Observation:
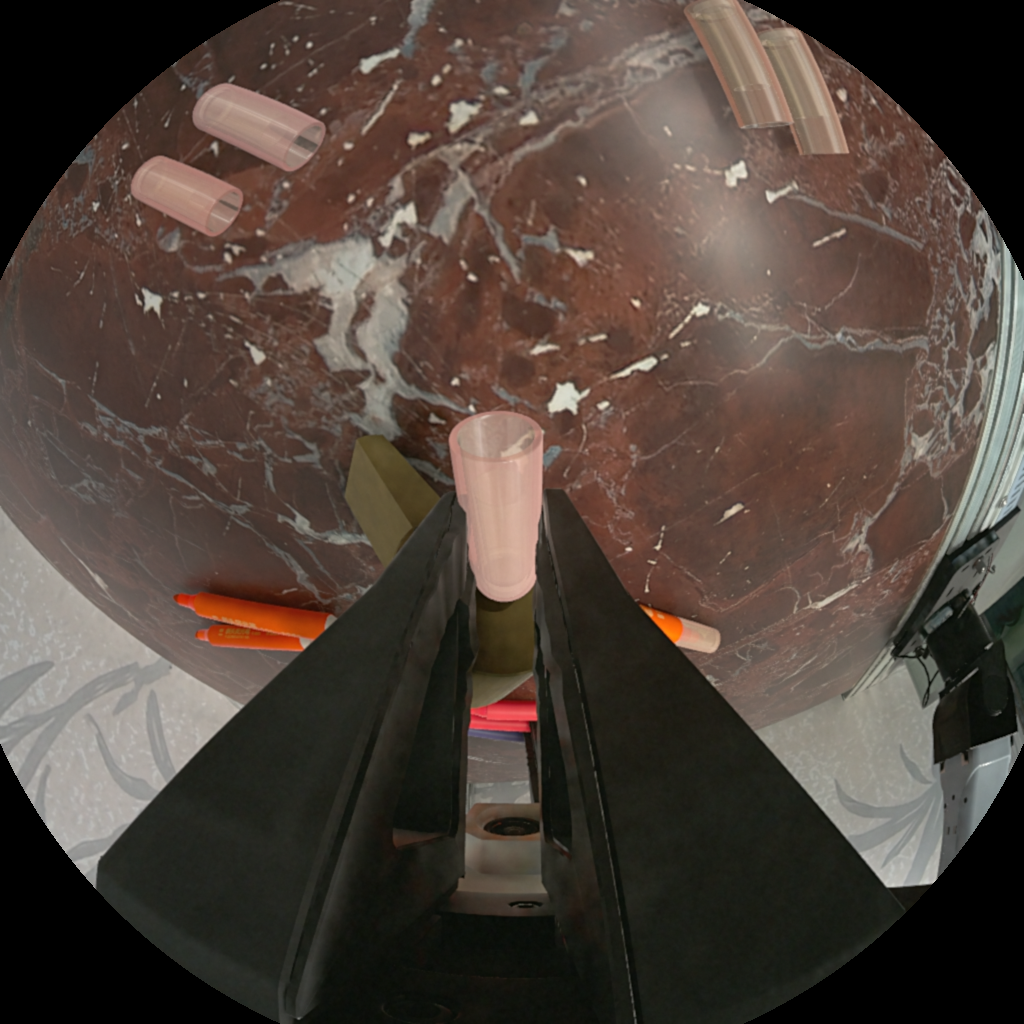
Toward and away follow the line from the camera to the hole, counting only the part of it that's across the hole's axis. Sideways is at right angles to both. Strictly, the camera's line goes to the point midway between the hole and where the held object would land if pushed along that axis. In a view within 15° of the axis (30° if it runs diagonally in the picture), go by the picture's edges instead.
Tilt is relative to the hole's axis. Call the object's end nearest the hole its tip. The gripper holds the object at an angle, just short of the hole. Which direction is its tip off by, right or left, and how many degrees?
Right, 22 degrees
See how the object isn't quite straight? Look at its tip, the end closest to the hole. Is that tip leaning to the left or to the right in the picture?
Right
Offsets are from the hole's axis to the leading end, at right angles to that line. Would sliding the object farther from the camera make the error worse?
No
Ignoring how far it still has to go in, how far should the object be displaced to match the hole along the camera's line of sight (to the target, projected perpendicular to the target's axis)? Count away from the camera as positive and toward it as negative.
+3.0 mm
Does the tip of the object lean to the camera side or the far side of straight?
It leans to the far side, by 15°.
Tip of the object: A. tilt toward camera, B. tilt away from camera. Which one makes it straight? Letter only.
A
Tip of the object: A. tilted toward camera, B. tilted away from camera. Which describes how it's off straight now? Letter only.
B
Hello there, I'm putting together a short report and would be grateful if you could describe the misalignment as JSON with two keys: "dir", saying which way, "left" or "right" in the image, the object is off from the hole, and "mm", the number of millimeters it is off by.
{"dir": "right", "mm": 1.8}
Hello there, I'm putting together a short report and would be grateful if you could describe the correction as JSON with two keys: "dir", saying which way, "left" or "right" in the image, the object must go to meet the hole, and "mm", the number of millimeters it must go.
{"dir": "left", "mm": 1.8}
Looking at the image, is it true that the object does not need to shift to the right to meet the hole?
Yes
